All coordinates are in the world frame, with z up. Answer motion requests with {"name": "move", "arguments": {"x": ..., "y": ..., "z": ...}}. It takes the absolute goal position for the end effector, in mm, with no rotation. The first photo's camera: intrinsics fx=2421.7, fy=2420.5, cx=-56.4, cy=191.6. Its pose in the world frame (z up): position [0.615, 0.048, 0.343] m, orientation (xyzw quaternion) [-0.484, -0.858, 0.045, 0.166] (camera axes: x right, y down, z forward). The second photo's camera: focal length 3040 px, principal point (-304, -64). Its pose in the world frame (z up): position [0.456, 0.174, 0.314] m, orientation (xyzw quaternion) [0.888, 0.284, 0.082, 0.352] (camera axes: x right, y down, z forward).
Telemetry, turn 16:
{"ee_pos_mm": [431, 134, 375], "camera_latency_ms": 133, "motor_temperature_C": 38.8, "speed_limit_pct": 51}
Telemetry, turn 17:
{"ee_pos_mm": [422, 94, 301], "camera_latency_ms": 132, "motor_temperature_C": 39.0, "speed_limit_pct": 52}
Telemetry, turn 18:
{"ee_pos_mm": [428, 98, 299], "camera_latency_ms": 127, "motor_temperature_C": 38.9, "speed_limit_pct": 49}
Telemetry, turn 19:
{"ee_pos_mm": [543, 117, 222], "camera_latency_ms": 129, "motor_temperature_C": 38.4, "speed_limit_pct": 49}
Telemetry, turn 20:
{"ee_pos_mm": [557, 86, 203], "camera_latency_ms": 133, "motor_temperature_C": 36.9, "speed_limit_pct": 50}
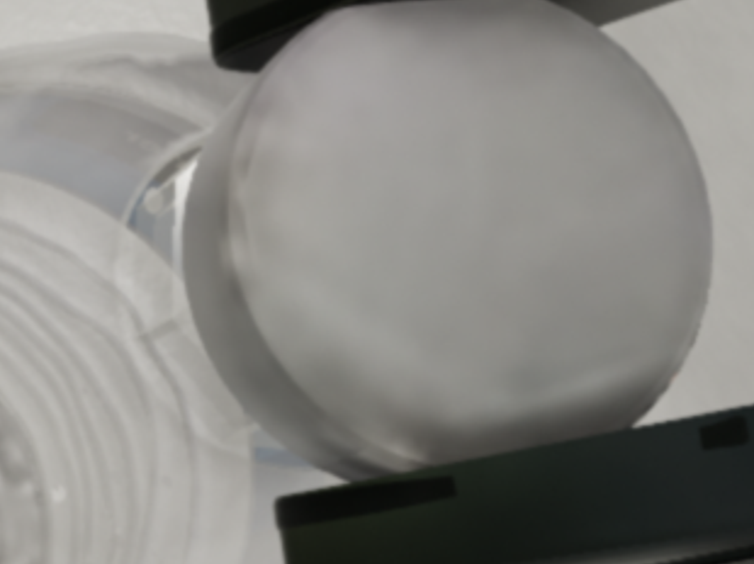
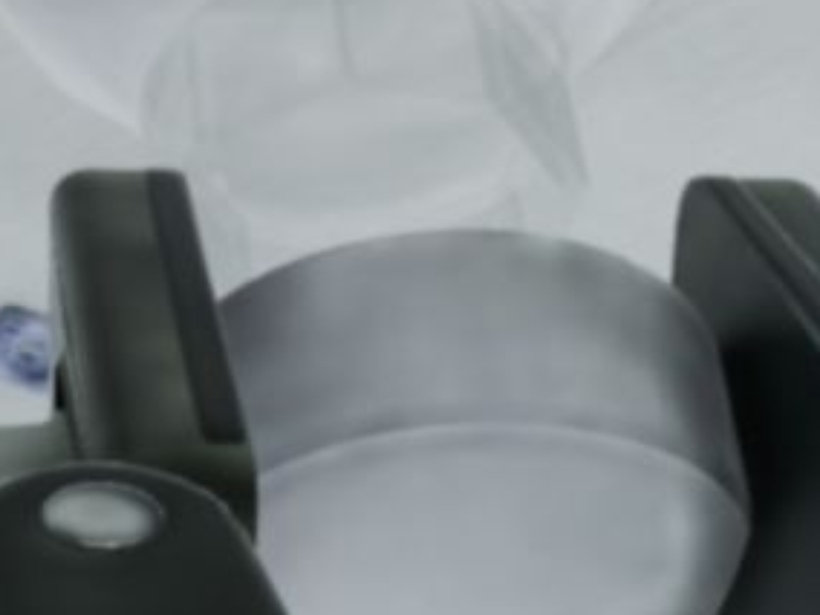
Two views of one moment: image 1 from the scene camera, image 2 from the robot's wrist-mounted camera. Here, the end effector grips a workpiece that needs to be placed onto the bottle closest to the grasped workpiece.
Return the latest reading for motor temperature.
36.9 C
